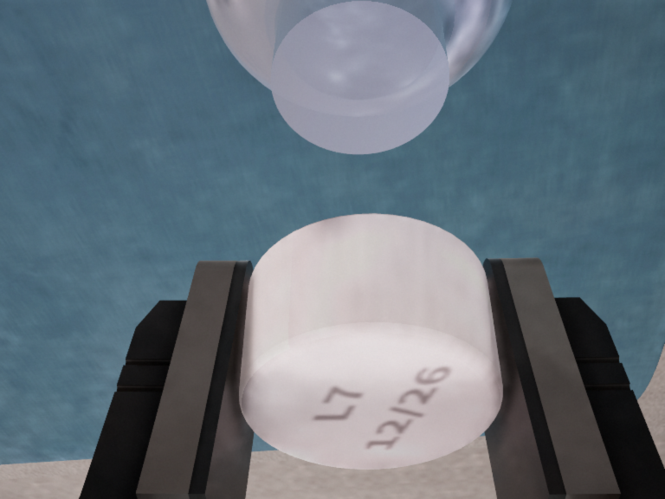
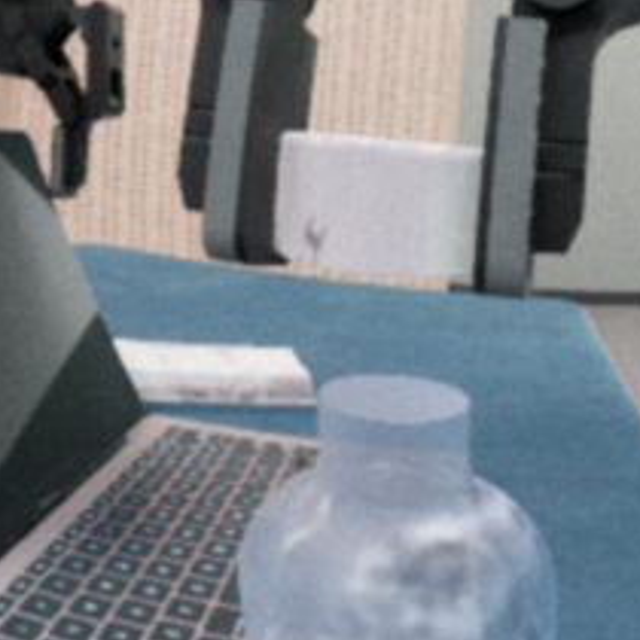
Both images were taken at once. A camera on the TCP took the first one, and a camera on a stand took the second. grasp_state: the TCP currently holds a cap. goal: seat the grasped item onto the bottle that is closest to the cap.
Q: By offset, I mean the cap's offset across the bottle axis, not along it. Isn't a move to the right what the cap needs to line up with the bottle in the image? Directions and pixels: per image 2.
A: Yes

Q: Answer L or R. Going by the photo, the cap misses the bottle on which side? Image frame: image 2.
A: L

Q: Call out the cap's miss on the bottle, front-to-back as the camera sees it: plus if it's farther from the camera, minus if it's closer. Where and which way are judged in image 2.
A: -15.4 mm
